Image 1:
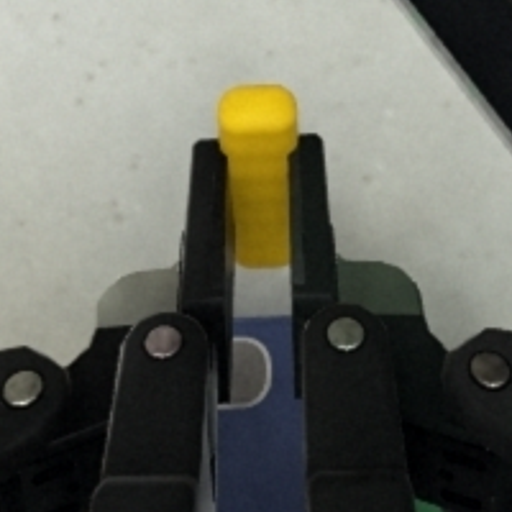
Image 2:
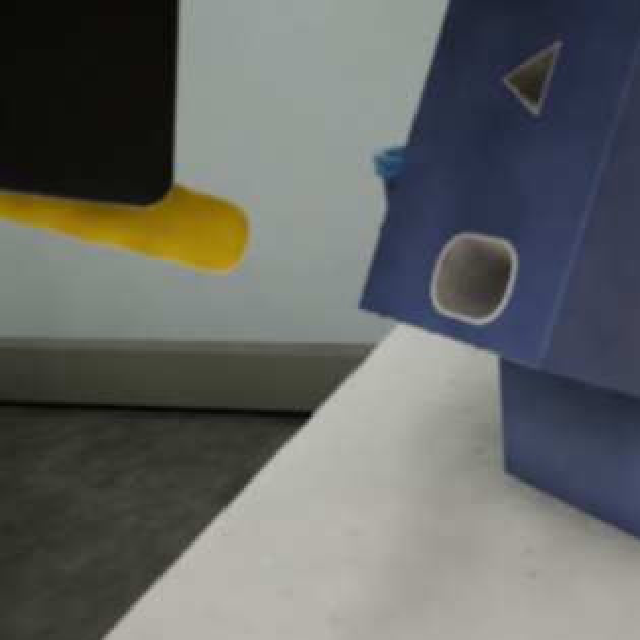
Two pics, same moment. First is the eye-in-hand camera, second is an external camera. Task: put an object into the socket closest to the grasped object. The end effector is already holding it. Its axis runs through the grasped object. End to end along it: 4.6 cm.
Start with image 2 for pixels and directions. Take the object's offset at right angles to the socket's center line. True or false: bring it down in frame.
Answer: False
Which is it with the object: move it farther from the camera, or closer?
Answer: Move it closer to the camera, 8.7 mm.
